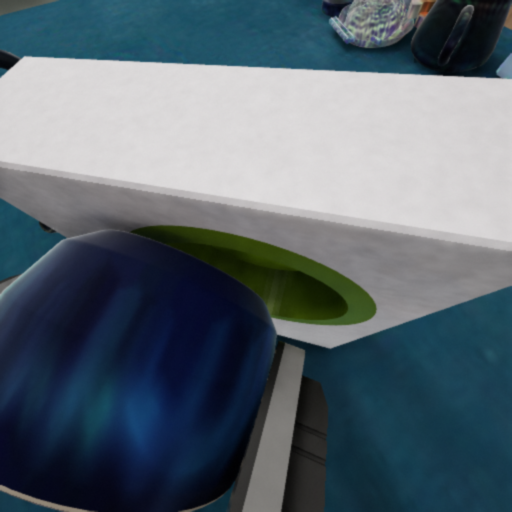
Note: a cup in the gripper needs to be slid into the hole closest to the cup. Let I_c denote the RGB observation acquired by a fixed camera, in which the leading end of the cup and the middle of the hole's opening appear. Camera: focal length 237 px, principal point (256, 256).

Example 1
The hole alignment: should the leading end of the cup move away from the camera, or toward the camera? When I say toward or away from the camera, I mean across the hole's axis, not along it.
away
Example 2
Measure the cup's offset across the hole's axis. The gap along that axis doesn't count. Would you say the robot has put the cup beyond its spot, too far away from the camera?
No
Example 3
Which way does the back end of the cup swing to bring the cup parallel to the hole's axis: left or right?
right
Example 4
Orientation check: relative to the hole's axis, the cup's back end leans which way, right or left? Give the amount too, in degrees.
left, 5.3 degrees
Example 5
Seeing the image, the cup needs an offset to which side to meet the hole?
The right
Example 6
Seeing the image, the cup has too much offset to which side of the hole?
The left
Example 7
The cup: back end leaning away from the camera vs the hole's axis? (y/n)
yes
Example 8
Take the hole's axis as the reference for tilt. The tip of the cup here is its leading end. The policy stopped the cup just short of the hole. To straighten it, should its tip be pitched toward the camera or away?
Its tip should be pitched away from the camera.
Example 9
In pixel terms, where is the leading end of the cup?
(187, 276)
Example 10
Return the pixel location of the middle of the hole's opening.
(245, 291)
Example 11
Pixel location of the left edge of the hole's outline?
(150, 260)
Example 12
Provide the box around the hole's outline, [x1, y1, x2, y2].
[148, 242, 348, 320]
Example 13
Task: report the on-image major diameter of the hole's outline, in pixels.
207 px
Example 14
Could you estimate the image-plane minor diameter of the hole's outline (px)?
54 px
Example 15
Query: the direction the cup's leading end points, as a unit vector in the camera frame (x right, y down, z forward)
[0.35, -0.86, 0.36]
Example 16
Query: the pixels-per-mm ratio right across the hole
3.0
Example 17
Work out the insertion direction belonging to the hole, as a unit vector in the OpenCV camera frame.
[0.26, -0.89, 0.38]
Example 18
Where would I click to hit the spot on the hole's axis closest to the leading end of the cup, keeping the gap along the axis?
(242, 300)
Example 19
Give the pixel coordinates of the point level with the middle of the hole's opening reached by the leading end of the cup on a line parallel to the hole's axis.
(192, 266)
